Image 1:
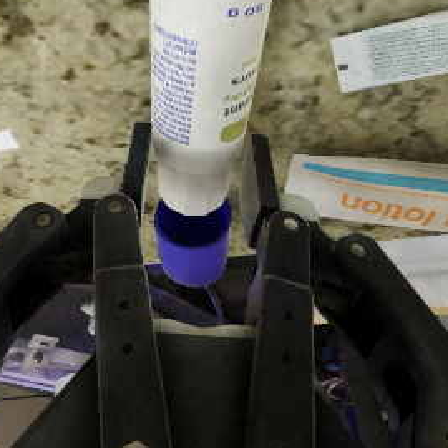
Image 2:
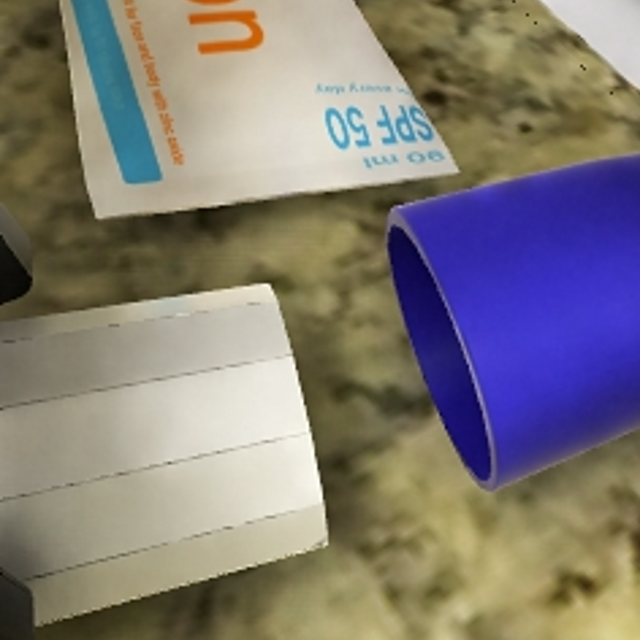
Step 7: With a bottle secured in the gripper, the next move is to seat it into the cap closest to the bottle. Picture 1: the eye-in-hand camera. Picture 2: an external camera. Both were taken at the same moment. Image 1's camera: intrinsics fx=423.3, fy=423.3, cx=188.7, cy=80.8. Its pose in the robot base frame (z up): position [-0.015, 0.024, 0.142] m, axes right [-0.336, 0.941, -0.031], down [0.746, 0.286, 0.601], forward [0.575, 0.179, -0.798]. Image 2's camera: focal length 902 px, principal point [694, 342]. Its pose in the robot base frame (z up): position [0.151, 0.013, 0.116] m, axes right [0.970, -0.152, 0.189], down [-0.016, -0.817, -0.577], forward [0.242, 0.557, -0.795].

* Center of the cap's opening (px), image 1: [193, 214]
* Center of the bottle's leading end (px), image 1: [192, 184]
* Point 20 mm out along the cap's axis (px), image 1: [192, 186]
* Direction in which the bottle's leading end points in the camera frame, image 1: [-0.05, 0.74, 0.67]
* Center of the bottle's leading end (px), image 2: [297, 416]
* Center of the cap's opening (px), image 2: [438, 355]
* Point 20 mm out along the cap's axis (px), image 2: [271, 410]
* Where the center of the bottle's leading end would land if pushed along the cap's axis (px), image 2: [439, 368]
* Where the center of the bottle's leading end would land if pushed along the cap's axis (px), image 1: [193, 208]
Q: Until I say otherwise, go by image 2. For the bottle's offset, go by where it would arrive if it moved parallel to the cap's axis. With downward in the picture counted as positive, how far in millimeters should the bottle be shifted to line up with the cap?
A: -1.7 mm
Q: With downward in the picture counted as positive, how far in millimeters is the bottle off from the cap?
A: +1.7 mm
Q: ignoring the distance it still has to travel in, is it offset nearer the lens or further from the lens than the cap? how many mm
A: further from the lens, 3.0 mm
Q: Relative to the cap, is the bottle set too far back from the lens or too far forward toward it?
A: Too far back from the lens, 3.0 mm.
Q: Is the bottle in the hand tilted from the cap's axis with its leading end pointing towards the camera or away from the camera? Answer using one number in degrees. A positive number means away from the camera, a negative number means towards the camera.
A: 2.6
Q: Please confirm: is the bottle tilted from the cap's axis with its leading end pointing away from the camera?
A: Yes
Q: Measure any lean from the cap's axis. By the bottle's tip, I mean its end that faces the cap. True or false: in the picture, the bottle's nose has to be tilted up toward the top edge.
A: True
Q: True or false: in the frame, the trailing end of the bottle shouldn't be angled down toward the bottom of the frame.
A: False
